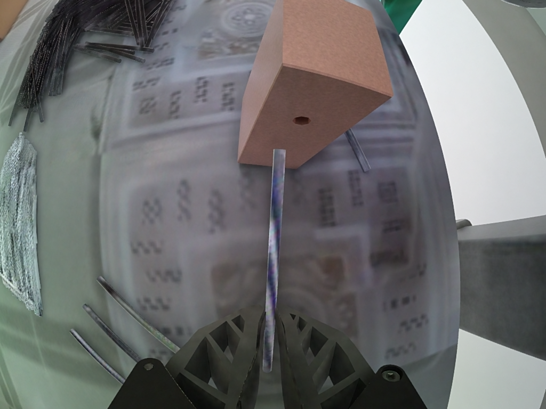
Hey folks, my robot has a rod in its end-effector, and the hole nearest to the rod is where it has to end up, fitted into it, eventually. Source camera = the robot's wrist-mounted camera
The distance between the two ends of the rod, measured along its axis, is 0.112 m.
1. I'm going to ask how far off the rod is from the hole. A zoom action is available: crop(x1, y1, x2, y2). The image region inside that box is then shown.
crop(200, 70, 340, 210)
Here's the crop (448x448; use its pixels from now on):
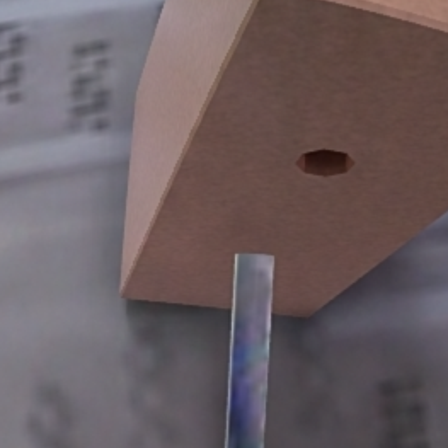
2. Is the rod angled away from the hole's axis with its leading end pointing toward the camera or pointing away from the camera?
Toward
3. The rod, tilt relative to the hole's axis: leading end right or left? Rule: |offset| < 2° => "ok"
Right
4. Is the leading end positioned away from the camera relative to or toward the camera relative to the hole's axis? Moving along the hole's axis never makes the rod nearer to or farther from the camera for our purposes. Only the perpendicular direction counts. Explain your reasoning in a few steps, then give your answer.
Leading end at (254, 255), hole at (325, 163)
Gap along the axis ≈ 10.1 mm
Pushed straight in, it lands at (256, 182)
Its miss has a component of 20.0 px away from the camera
Scale that way ≈ 3.62 px/mm
Offset = 20.0 / 3.62 = 5.5 mm
=> Away
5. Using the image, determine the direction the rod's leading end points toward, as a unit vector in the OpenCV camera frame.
[0.05, -0.99, -0.15]
